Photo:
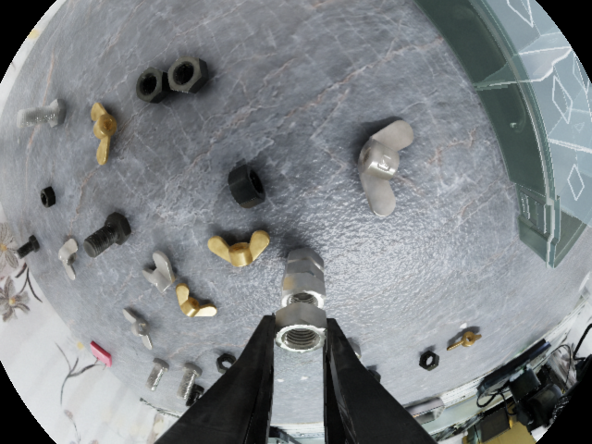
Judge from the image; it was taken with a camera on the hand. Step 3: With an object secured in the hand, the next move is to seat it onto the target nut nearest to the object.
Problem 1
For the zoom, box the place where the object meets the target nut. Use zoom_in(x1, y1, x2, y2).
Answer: zoom_in(240, 260, 340, 360)
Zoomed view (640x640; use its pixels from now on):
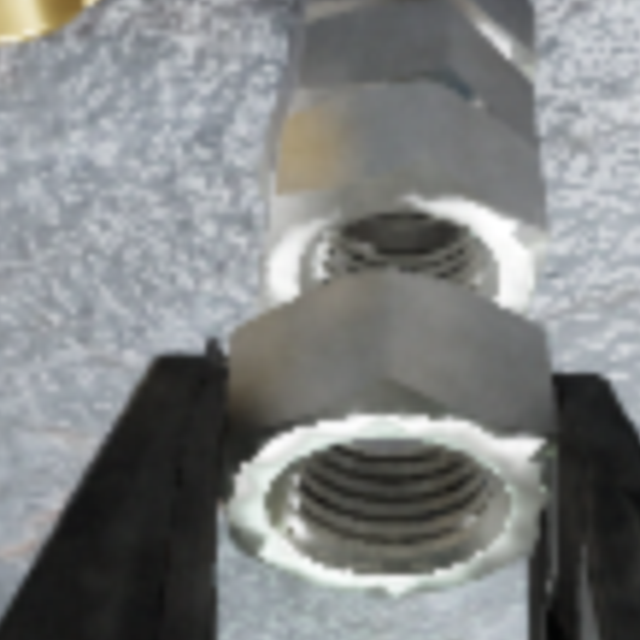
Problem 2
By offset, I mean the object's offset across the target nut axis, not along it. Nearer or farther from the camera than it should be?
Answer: nearer
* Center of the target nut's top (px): (397, 284)
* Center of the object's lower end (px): (389, 379)
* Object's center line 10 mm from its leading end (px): (388, 480)
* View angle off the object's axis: 48.4°
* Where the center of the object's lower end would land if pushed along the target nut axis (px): (393, 269)
